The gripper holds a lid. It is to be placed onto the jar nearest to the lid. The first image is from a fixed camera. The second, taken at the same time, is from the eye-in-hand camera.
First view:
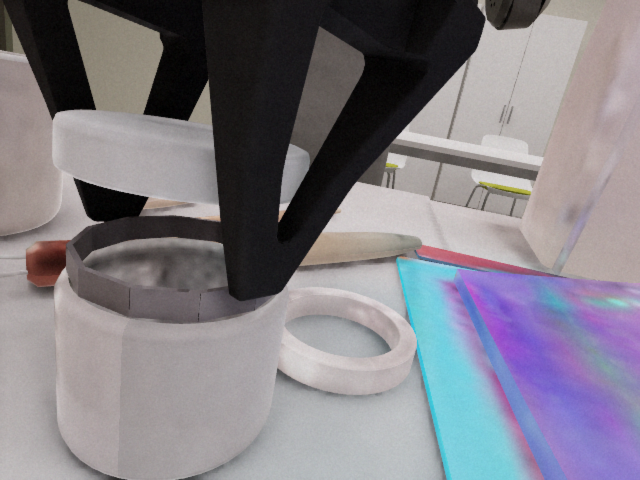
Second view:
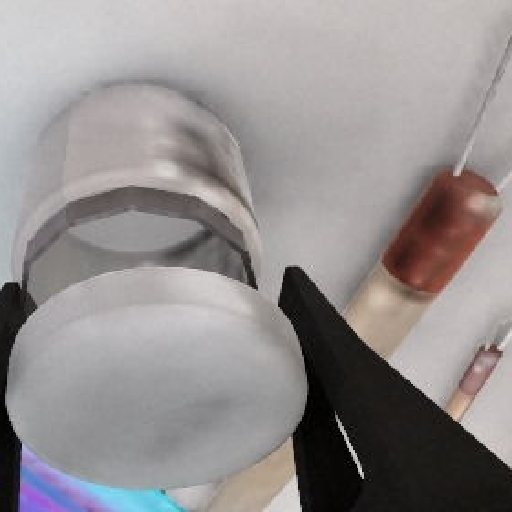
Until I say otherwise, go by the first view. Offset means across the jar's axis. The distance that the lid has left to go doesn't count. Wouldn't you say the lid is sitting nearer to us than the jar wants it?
No

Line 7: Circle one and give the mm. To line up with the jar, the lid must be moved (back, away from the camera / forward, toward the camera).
Forward, toward the camera, 4 mm
